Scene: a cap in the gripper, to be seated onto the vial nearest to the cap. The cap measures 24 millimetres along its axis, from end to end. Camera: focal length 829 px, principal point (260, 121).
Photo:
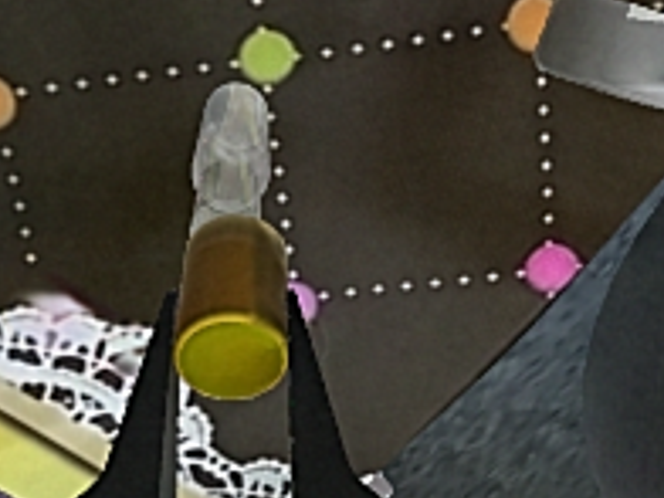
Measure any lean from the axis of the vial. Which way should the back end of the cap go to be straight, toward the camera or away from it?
Toward the camera, by 12°.

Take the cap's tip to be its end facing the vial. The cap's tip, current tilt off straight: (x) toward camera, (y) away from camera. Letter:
x

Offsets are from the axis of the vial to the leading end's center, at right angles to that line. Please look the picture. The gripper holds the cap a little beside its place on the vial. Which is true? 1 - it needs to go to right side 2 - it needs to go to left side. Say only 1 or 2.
2

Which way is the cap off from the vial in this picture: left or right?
right

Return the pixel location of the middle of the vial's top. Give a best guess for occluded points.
(225, 231)

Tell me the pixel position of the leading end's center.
(236, 256)

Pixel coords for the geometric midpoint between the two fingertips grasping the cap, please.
(232, 290)

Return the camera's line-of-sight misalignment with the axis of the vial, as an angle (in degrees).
25°

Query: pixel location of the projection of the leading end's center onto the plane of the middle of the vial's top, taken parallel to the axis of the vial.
(237, 229)
